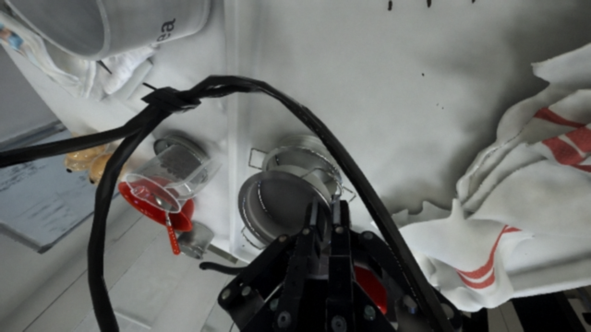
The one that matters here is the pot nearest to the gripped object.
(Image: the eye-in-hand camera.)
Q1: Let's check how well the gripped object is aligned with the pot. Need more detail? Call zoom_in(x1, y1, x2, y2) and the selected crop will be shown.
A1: zoom_in(220, 90, 380, 250)
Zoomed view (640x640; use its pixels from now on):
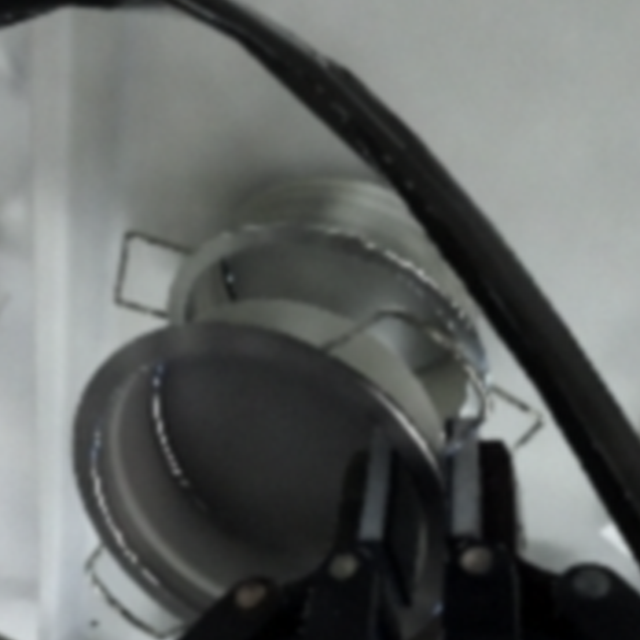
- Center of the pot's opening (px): [319, 361]
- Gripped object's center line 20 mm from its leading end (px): [265, 484]
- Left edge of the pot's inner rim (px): [183, 308]
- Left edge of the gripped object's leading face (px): [156, 373]
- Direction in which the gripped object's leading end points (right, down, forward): [0.32, -0.41, 0.86]
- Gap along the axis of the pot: 28.8 mm
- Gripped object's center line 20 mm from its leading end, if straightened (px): [267, 501]
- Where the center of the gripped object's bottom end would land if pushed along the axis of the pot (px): [321, 363]
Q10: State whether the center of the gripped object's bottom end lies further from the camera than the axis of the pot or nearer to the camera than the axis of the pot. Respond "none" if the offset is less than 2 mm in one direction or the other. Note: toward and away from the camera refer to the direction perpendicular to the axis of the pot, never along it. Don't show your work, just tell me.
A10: none
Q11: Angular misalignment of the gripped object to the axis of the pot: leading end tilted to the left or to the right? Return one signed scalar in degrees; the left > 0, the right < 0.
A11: -6
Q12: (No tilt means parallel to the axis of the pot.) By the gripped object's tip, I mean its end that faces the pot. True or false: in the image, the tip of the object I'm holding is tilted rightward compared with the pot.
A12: True
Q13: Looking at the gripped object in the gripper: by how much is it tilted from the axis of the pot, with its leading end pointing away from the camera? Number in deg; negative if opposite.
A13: 16
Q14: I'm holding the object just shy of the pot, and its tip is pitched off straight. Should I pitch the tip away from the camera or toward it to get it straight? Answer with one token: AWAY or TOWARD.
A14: TOWARD
